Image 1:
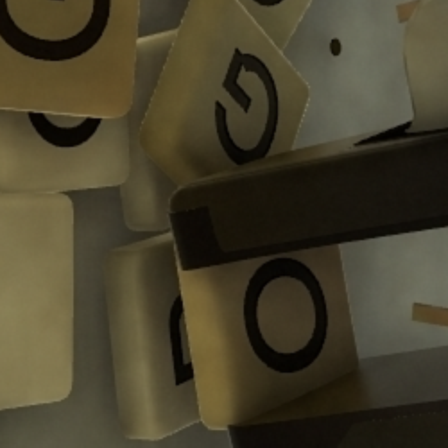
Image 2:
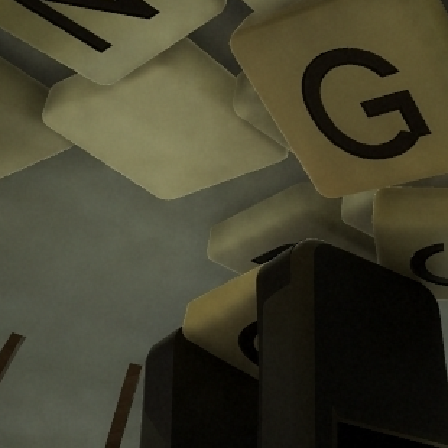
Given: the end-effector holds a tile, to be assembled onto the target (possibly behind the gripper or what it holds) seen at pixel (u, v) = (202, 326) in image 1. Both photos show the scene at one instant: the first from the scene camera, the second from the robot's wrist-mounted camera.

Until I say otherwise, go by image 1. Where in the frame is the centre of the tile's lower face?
(253, 316)
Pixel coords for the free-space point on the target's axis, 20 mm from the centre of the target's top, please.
(373, 333)
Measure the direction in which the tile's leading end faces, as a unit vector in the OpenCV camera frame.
[-0.73, 0.19, 0.66]
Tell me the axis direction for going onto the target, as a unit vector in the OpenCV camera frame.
[-0.84, 0.06, 0.54]
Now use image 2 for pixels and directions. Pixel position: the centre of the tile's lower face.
(296, 315)
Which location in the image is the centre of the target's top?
(307, 265)
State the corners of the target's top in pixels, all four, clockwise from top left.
(199, 258), (302, 210), (415, 272), (311, 311)
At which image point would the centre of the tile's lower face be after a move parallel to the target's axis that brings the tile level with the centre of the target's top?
(302, 254)
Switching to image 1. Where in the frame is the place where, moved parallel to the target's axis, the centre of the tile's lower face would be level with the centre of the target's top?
(187, 314)
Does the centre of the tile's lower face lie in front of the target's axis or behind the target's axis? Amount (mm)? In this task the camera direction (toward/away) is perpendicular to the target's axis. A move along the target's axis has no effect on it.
3 mm in front
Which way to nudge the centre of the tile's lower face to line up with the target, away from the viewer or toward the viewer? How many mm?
3 mm away
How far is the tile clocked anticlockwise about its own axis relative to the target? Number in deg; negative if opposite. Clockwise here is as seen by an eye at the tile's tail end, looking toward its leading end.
-4
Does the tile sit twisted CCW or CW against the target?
It sits twisted 4° CW.
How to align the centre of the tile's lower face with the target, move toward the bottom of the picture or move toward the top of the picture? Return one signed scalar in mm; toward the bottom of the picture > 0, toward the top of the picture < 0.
1
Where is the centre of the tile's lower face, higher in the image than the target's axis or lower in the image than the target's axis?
Higher
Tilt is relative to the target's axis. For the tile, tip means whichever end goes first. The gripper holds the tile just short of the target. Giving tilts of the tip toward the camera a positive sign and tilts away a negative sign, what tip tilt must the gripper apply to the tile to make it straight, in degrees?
+11°
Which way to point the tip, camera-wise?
Toward the camera.
